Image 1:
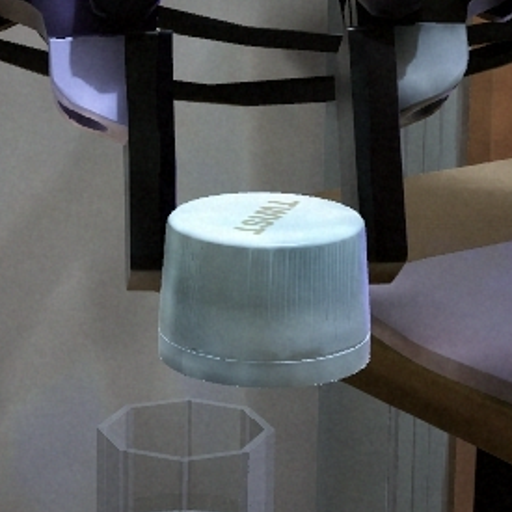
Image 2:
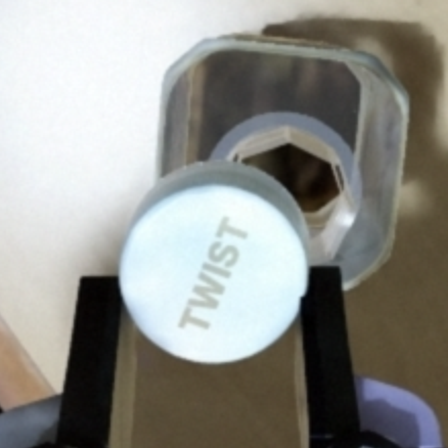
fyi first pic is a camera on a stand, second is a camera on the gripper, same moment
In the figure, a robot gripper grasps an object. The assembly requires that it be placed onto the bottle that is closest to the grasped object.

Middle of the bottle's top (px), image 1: (186, 428)
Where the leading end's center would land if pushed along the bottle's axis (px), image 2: (220, 237)
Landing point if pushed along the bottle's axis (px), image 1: (262, 414)

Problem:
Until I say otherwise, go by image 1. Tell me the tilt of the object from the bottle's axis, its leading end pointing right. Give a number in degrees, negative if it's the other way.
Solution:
0
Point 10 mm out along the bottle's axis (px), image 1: (187, 365)
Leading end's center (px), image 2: (218, 248)
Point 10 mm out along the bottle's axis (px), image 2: (286, 216)
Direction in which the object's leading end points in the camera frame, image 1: [-0.02, 0.97, 0.26]

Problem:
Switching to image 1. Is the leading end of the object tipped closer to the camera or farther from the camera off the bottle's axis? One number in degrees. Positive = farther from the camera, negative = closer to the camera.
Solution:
0
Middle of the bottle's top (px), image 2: (284, 206)

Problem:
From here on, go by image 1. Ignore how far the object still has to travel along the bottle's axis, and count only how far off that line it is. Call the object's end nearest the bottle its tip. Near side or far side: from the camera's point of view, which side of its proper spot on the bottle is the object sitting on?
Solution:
Far side

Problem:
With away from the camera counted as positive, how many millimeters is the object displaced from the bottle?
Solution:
6.5 mm
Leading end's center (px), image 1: (263, 352)

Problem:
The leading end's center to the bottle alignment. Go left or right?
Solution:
Left

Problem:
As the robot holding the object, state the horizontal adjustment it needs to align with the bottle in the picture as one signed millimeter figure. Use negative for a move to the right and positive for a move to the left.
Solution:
+11.6 mm
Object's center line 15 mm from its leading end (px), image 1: (266, 258)

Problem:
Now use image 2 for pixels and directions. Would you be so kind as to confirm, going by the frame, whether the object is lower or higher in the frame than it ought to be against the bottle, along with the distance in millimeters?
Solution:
Lower, 5.7 mm

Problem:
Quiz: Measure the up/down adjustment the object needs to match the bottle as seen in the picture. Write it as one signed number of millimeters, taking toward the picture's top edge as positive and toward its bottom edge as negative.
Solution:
+5.7 mm
